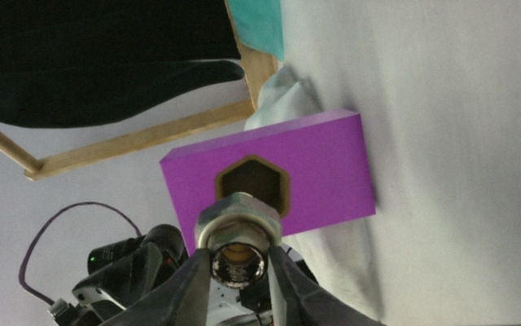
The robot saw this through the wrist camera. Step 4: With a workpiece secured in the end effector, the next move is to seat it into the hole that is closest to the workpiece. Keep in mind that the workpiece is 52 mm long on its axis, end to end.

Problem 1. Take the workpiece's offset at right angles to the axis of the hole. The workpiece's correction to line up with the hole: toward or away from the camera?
Away
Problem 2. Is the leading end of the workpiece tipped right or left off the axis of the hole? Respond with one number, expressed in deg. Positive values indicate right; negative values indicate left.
+1
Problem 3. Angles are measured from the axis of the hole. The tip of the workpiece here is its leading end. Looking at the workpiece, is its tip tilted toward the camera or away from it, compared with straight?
toward
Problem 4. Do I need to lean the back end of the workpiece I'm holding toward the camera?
Yes.
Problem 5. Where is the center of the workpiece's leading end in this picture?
(240, 206)
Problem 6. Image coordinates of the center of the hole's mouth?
(252, 194)
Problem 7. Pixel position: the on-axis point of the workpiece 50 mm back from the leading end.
(238, 263)
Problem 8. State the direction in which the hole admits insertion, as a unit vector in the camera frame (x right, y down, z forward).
[-0.06, -0.24, 0.97]
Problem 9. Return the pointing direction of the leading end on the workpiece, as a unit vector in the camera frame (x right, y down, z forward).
[-0.04, -0.36, 0.93]
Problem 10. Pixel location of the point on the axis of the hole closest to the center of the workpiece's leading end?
(254, 210)
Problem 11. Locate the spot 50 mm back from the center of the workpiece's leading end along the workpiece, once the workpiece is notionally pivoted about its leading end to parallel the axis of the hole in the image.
(240, 250)
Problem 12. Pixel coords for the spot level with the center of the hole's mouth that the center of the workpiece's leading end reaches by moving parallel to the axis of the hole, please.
(240, 191)
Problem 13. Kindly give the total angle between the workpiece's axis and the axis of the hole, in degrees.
8 deg
